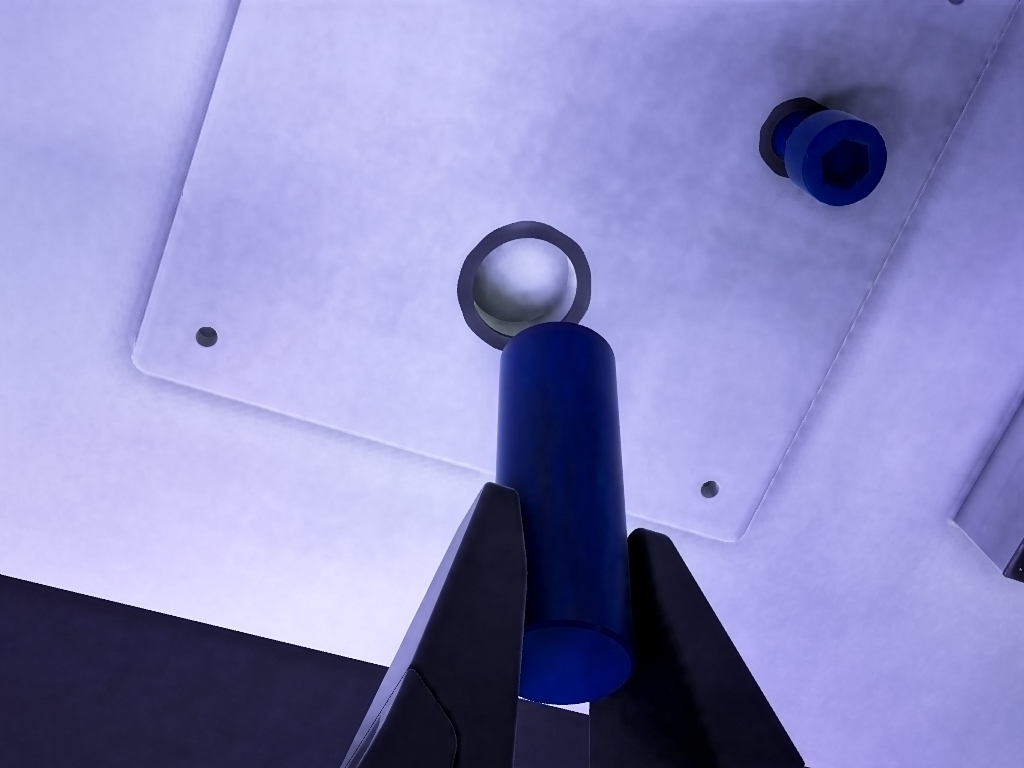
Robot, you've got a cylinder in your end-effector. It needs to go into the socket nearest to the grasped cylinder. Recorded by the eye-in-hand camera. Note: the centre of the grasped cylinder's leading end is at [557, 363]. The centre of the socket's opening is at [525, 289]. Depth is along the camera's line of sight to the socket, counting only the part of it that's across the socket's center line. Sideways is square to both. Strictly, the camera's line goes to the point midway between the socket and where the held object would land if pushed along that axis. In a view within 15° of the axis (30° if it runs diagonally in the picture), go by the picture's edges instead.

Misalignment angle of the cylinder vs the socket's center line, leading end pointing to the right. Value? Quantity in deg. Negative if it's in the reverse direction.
16
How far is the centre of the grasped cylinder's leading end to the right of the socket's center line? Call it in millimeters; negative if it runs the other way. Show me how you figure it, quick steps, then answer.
Leading end at [557, 363], socket at [525, 289]
Gap along the axis ≈ 29.8 mm
Pushed straight in, it lands at [524, 292]
Its miss has a component of 2.2 px to the left
Scale that way ≈ 6.23 px/mm
Offset = 2.2 / 6.23 = 0.4 mm
So: -0.4
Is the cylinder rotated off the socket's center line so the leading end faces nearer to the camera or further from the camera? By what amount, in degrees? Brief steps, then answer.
Leading end at [557, 363]
30 mm back along its center line: [560, 530]
If it were straight, that would be at [603, 461]
The difference has a component of 53.6 px further from the camera
At about 7.26 px/mm, that's 53.6 / 7.26 = 7.4 mm
Its rear end leans asin(7.4 / 30) = 14° that way, so its leading end points nearer to the camera
So: Nearer, 14 deg
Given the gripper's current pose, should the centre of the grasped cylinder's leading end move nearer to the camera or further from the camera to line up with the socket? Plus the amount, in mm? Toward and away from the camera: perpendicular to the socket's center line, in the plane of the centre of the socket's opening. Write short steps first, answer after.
Leading end at [557, 363], socket at [525, 289]
Gap along the axis ≈ 29.8 mm
Pushed straight in, it lands at [524, 292]
Its miss has a component of 2.3 px further from the camera
Scale that way ≈ 5.82 px/mm
Offset = 2.3 / 5.82 = 0.4 mm
So: Nearer, 0.4 mm
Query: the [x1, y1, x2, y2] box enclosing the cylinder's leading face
[499, 319, 615, 404]
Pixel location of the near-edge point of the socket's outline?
[503, 243]
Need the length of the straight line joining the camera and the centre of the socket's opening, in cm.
19.8 cm
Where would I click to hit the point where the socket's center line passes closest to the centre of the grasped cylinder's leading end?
[558, 359]
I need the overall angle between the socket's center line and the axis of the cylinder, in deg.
22 deg
